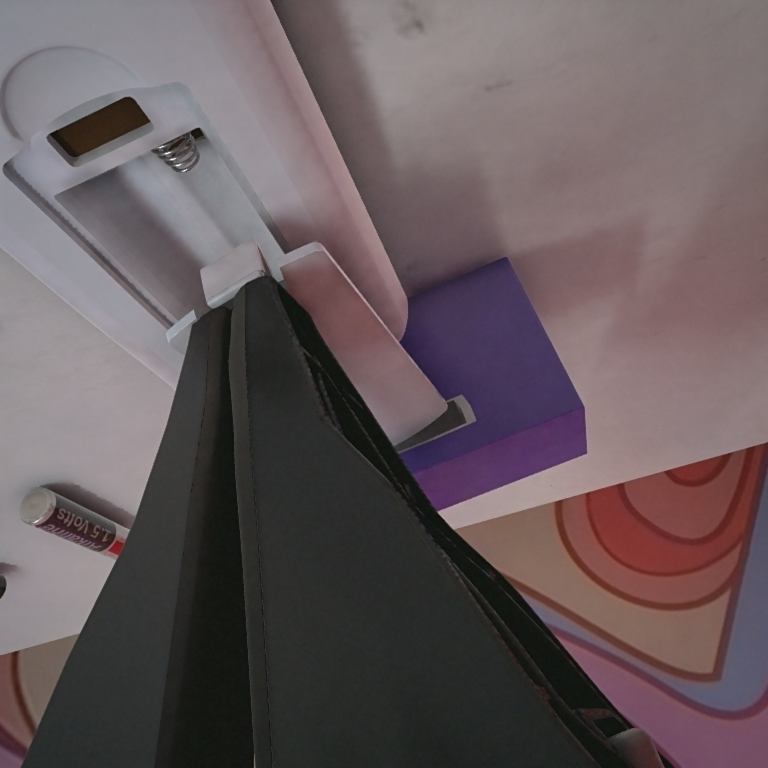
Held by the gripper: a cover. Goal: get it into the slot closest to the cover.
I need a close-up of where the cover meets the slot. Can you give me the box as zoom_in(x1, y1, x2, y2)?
zoom_in(140, 140, 530, 530)
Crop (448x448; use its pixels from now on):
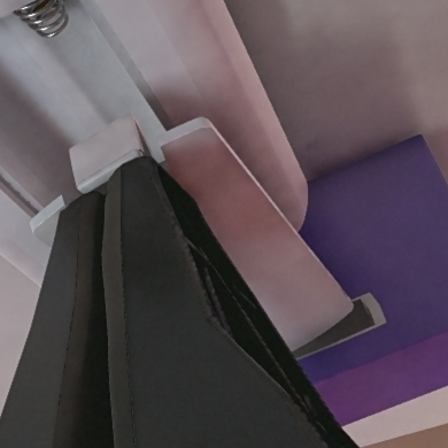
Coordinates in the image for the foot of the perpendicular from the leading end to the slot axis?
[298, 339]
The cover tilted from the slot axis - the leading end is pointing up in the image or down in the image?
Up
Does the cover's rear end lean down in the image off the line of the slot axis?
Yes
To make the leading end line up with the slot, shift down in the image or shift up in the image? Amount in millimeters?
Up, 0.5 mm
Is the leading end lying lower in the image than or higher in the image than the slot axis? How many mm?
Lower, 0.5 mm
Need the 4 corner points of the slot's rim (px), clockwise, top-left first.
[224, 353], [364, 296], [376, 326], [232, 383]
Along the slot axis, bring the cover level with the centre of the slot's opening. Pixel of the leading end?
[298, 342]
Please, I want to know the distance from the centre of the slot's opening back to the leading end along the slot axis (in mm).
0.5 mm
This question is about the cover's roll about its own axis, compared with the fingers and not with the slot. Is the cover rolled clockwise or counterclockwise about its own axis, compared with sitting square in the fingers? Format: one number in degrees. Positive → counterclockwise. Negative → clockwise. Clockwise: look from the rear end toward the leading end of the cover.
2
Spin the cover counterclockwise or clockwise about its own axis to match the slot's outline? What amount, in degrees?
Clockwise, 5°
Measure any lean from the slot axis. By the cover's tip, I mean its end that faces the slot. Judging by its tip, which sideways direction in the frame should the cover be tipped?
Left
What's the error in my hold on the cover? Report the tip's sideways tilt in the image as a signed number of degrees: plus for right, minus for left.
5°
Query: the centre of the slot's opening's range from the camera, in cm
14.3 cm
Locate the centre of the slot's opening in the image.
[298, 340]
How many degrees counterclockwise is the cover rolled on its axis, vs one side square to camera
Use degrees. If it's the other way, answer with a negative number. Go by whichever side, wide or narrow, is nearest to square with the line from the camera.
-21
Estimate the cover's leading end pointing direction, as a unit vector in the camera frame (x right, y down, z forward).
[0.37, 0.39, 0.84]
